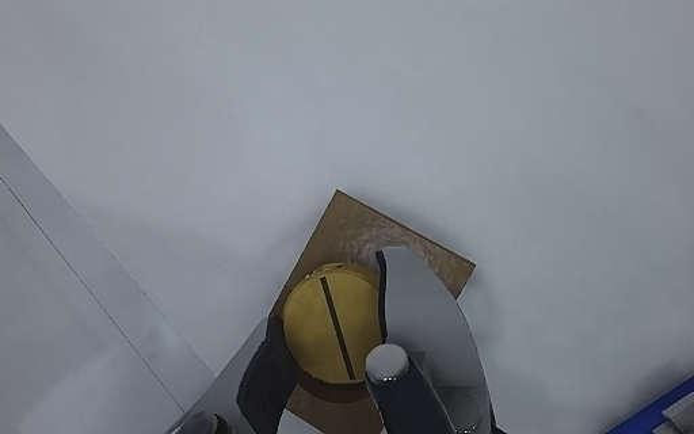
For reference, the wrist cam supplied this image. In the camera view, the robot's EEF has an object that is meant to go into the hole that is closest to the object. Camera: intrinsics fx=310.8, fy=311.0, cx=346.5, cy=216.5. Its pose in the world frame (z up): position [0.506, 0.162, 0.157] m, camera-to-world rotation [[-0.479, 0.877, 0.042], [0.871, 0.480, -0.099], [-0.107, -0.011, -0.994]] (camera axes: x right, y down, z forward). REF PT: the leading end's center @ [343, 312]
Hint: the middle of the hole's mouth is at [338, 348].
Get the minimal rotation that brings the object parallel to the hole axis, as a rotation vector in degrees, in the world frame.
[1, -3, 0]
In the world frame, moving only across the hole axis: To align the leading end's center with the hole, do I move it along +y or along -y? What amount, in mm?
+y, 5 mm
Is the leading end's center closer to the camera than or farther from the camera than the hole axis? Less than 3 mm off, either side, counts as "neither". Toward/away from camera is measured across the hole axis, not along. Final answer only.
closer
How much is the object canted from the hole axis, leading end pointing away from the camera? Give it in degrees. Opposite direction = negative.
-3
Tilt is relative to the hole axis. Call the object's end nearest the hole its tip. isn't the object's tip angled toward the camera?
yes
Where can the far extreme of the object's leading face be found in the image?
[327, 359]
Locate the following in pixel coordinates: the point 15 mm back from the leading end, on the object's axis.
[338, 327]
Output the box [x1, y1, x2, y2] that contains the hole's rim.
[284, 293, 393, 403]
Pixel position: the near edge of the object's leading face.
[360, 264]
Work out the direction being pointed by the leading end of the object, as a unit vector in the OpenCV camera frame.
[0.12, -0.04, 0.99]
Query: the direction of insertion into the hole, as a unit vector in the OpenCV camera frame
[0.11, 0.01, 0.99]
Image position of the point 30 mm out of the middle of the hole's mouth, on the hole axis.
[325, 386]
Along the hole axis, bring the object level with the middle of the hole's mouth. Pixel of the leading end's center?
[346, 306]
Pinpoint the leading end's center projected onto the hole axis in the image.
[335, 357]
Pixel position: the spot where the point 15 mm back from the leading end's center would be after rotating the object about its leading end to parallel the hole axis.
[338, 325]
